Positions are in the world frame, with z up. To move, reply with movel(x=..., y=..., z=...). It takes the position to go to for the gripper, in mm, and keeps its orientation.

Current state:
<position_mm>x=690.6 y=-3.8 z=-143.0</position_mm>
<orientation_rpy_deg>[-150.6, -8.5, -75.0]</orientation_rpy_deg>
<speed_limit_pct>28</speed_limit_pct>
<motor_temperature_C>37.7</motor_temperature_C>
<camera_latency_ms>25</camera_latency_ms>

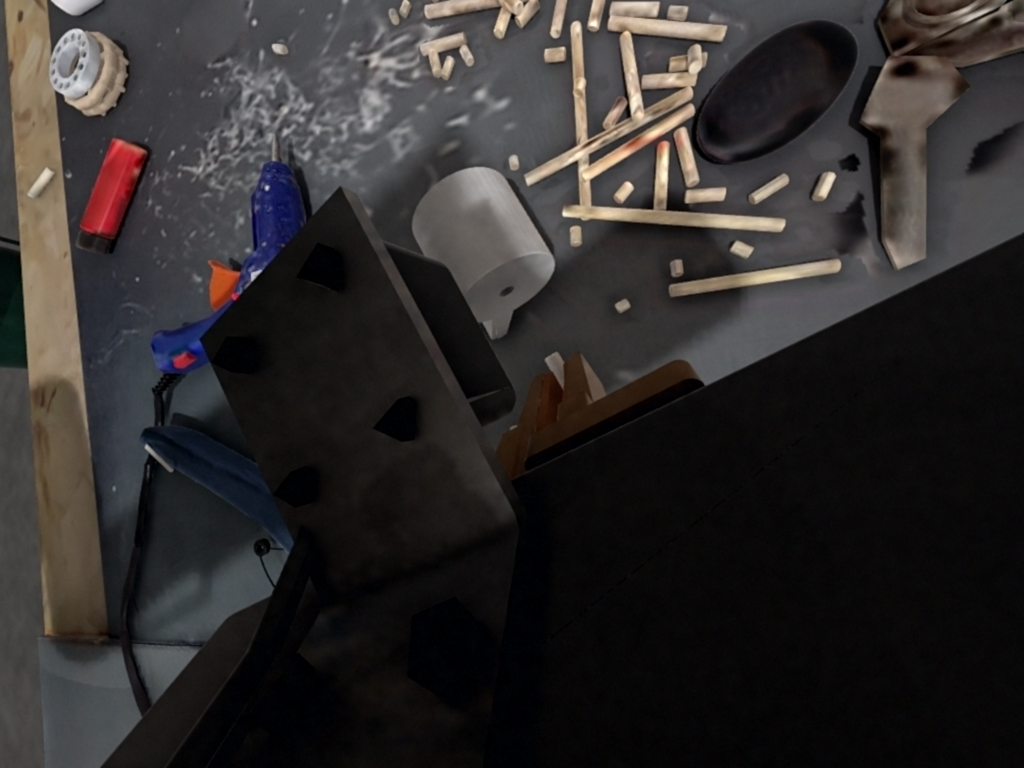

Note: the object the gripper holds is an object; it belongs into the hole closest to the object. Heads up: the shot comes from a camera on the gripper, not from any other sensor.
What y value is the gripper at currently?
-3.8 mm
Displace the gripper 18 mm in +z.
movel(x=690.6, y=-3.8, z=-125.0)
